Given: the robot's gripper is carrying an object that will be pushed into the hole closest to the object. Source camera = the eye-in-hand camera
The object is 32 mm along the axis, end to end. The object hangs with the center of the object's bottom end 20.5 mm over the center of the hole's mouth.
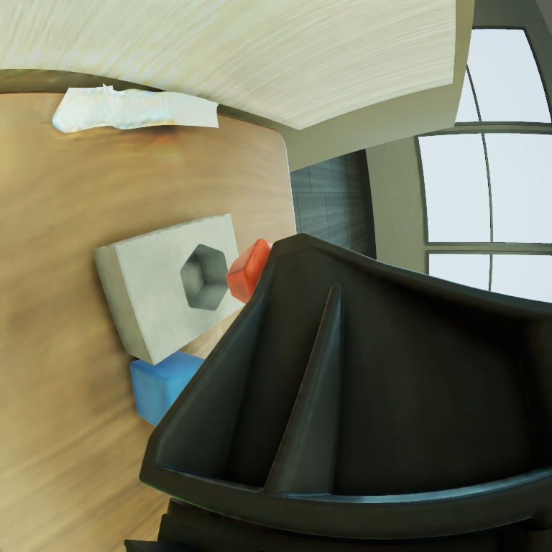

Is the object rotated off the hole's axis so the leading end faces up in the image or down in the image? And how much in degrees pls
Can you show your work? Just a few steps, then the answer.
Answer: Leading end at (238, 280)
10 mm back along its center line: (259, 278)
If it were straight, that would be at (259, 280)
The difference has a component of 2.4 px up in the image
At about 2.71 px/mm, that's 2.4 / 2.71 = 0.9 mm
Its tail end leans asin(0.9 / 10) = 5° that way, so its leading end points down in the image
Answer: 5° down
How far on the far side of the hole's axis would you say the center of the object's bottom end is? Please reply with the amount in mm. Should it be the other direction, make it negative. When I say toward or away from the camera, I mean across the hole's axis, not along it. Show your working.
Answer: Leading end at (238, 280), hole at (207, 278)
Gap along the axis ≈ 20.5 mm
Pushed straight in, it lands at (203, 278)
Its miss has a component of 4.0 px toward the camera
Scale that way ≈ 1.64 px/mm
Offset = 4.0 / 1.64 = 2.4 mm
Answer: -2.4
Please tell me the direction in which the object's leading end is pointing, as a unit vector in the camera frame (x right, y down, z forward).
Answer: [-0.84, 0.07, 0.53]
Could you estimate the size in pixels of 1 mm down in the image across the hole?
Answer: 2.3
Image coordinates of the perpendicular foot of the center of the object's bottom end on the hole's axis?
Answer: (242, 279)
